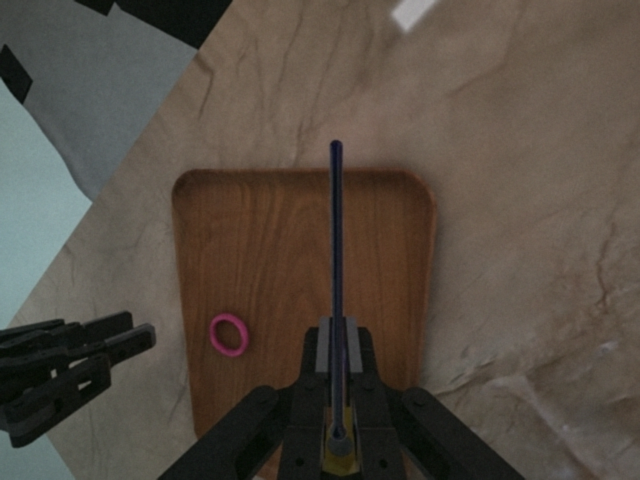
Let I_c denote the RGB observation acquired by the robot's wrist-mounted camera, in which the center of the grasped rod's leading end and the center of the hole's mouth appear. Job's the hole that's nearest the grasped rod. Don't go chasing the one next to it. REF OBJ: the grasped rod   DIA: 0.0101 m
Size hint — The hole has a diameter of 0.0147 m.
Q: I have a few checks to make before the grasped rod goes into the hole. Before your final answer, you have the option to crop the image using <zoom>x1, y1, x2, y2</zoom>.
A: <zoom>290, 360, 410, 480</zoom>
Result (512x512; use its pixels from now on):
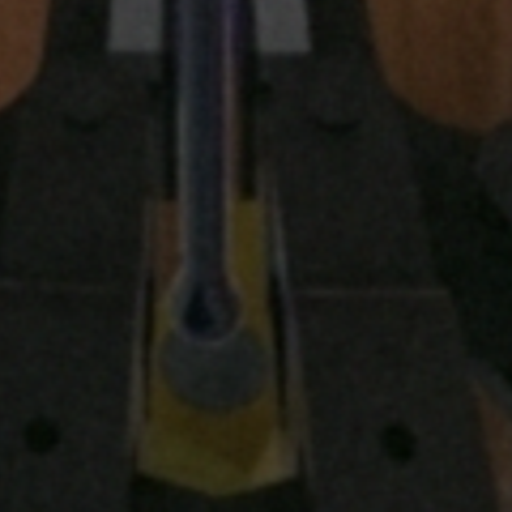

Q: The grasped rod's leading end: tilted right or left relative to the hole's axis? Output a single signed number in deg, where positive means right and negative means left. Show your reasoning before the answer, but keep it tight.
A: Leading end at [205, 329]
30 mm back along its center line: [204, 133]
If it were straight, that would be at [213, 134]
The difference has a component of 9.1 px left
At about 7.8 px/mm, that's 9.1 / 7.8 = 1.2 mm
Its rear end leans asin(1.2 / 30) = 2° that way, so its leading end points right
Answer: 2

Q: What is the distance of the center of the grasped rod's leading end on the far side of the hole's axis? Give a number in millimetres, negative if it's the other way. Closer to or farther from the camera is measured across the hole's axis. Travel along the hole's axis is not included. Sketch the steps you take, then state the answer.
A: Leading end at [205, 329], hole at [213, 361]
Gap along the axis ≈ 14.8 mm
Pushed straight in, it lands at [202, 419]
Its miss has a component of 59.0 px to the near side
Scale that way ≈ 6.38 px/mm
Offset = 59.0 / 6.38 = 9.2 mm
Answer: -9.2

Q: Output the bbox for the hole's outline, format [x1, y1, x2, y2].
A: [162, 318, 265, 408]

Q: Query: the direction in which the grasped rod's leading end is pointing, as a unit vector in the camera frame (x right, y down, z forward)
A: [0.02, 0.98, 0.21]
